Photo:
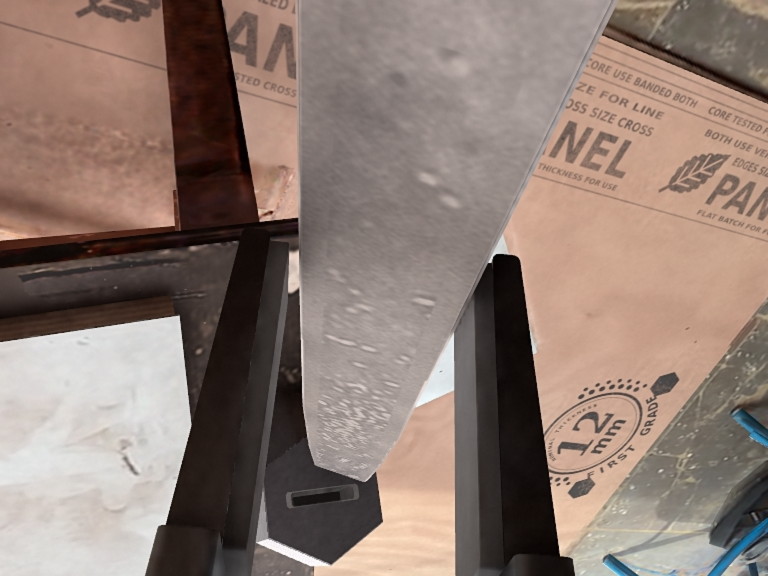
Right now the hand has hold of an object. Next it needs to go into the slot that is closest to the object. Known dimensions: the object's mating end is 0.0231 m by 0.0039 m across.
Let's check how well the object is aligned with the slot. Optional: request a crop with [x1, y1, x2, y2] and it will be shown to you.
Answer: [250, 360, 440, 550]
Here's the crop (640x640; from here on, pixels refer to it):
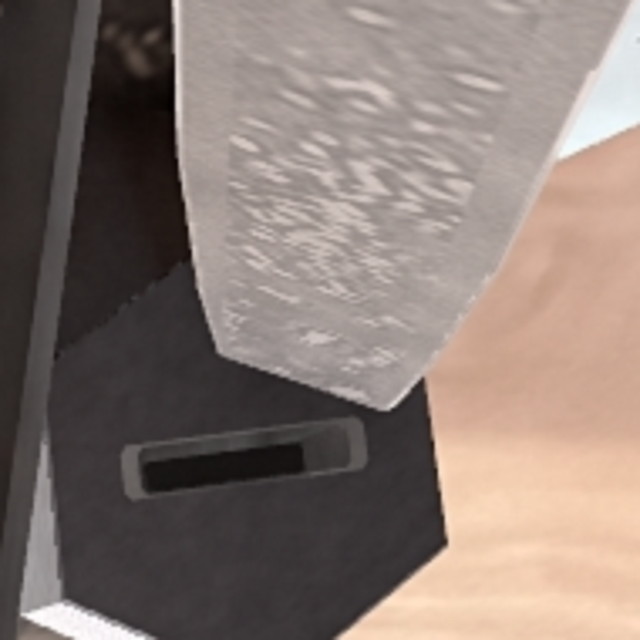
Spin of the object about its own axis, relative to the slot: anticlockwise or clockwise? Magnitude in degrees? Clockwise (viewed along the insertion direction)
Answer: clockwise, 27°
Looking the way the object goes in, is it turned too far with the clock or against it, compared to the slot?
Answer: With it
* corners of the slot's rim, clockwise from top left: (137,448), (346,420), (352,466), (142,495)
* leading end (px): (306,369)
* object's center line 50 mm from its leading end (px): (327,267)
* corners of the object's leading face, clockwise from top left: (222,325), (400,386), (391,414), (212,353)
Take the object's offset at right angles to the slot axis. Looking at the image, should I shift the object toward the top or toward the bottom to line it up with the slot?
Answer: Shift it toward the bottom of the image.
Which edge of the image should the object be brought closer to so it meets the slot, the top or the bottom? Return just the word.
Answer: bottom
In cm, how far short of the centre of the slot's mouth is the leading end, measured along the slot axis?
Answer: Unclear when looking along the axis: about 2.4 to 5.8 cm. A side view would settle it.
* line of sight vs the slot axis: 11°
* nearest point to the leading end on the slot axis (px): (297,432)
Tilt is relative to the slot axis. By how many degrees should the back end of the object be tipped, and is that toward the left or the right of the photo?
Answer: 9°, toward the right.
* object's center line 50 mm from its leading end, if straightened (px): (414,306)
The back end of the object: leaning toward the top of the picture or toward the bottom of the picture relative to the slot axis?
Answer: up
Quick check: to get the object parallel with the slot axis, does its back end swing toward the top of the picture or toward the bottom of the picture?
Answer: down
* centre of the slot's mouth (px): (245,457)
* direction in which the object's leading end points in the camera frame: [-0.08, 0.38, 0.92]
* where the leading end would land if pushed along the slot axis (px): (254,400)
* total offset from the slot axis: 0.6 cm
